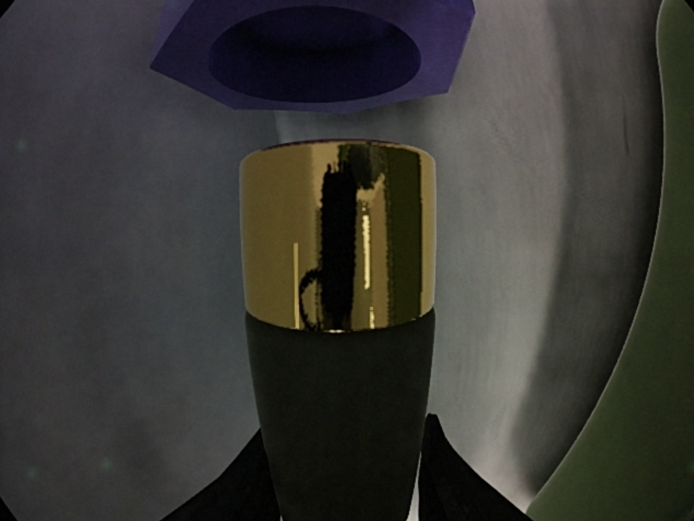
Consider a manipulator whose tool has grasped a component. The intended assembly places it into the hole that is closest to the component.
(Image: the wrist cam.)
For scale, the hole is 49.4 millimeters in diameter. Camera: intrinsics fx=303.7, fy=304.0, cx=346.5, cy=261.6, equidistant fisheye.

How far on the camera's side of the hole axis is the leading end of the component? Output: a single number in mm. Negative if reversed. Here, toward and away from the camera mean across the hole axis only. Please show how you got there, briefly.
Leading end at (337, 161), hole at (313, 68)
Gap along the axis ≈ 22.8 mm
Pushed straight in, it lands at (337, 72)
Its miss has a component of 4.6 px away from the camera
Scale that way ≈ 1.77 px/mm
Offset = 4.6 / 1.77 = 2.6 mm
So: -2.6

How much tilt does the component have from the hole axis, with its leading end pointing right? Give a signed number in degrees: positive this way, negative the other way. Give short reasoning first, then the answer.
Leading end at (337, 161)
50 mm back along its center line: (341, 364)
If it were straight, that would be at (339, 363)
The difference has a component of 1.9 px right
At about 3.89 px/mm, that's 1.9 / 3.89 = 0.5 mm
Its back end leans asin(0.5 / 50) = 1° that way, so its leading end points left
So: -1

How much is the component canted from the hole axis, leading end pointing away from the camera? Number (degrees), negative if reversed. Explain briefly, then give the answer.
If it were straight, the component would be seen about 80° from end-on
It's seen about 79° from end-on
Its back end leans 80 - 79 = 1° toward the camera, so its leading end points away from the camera
So: 1

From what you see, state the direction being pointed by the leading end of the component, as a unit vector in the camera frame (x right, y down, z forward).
[-0.01, -0.99, -0.15]

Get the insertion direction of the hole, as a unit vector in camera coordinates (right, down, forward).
[0.00, -0.99, -0.17]
